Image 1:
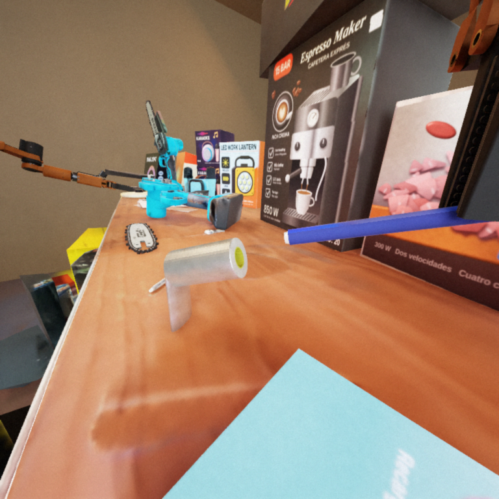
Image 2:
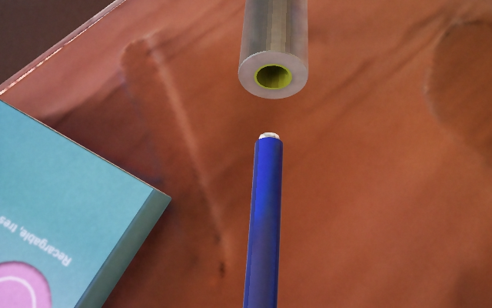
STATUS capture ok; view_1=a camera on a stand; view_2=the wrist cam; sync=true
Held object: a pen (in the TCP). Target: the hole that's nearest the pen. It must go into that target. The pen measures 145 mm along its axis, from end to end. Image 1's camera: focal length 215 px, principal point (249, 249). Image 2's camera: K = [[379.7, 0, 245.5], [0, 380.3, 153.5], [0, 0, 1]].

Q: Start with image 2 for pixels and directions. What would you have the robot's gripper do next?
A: Tilt the pen's tail end 3° toward the camera, pivoting on its leading end. Shift the pen 7.7 mm away from the camera. Then guide it straight in.
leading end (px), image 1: (285, 238)
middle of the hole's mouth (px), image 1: (239, 257)
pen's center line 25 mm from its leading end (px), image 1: (328, 232)
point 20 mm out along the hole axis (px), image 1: (267, 252)
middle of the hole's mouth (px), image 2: (272, 77)
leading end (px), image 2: (269, 137)
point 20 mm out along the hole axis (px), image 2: (270, 118)
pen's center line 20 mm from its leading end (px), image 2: (266, 193)
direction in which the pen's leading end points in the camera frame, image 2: [0.08, -0.89, 0.45]
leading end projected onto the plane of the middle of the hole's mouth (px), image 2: (273, 63)
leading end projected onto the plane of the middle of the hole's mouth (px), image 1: (236, 247)
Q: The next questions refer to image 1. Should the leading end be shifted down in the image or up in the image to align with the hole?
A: down
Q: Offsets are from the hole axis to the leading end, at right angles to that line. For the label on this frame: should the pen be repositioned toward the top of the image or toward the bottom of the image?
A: Bottom
